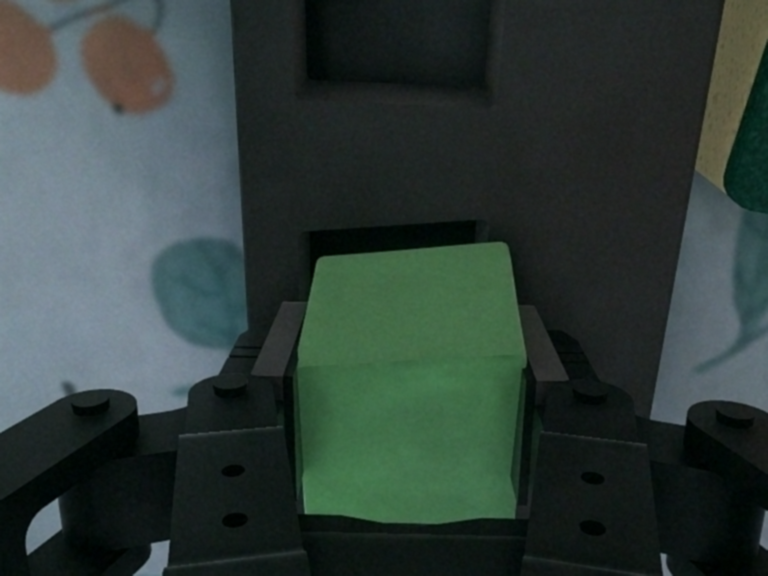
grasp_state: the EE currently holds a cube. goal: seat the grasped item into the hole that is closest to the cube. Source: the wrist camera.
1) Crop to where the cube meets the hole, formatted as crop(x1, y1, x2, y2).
crop(230, 130, 590, 490)
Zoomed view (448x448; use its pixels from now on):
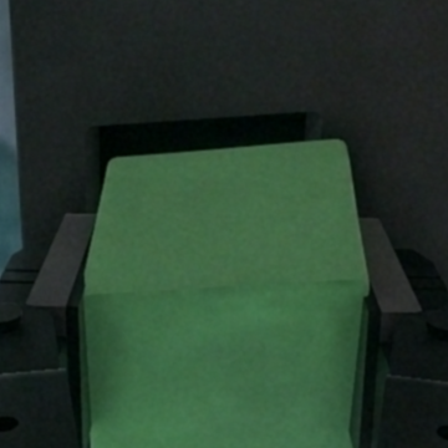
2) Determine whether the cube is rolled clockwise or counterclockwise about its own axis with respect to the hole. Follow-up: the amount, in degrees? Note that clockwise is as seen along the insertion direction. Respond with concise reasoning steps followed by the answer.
Across its leading end, its midline runs from [112, 238] to [338, 239]
Matched to the hole, that would run from [112, 235] to [338, 241]
So it's rolled about 1° counterclockwise
So: counterclockwise, 1°
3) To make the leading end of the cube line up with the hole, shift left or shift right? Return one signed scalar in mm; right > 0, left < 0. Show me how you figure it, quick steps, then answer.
Leading end at [225, 238], hole at [200, 218]
Gap along the axis ≈ 3.1 mm
Pushed straight in, it lands at [225, 230]
Its miss has a component of 24.4 px right
Scale that way ≈ 5.92 px/mm
Offset = 24.4 / 5.92 = 4.1 mm
So: -4.1
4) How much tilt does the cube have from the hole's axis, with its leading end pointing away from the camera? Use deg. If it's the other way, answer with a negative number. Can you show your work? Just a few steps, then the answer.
If it were straight, the cube would be seen about 26° from end-on
It's seen about 32° from end-on
Its rear end leans 32 - 26 = 6° away from the camera, so its leading end points towards the camera
So: -6
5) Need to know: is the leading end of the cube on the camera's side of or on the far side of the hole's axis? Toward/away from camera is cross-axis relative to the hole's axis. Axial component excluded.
far side
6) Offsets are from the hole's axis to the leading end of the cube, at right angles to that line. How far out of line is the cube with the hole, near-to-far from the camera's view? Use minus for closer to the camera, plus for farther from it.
+2.3 mm
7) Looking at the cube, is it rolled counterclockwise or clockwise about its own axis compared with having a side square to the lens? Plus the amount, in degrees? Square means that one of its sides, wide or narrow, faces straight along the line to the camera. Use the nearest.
clockwise, 1°
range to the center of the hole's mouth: 16.9 cm
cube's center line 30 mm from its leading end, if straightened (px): [229, 333]
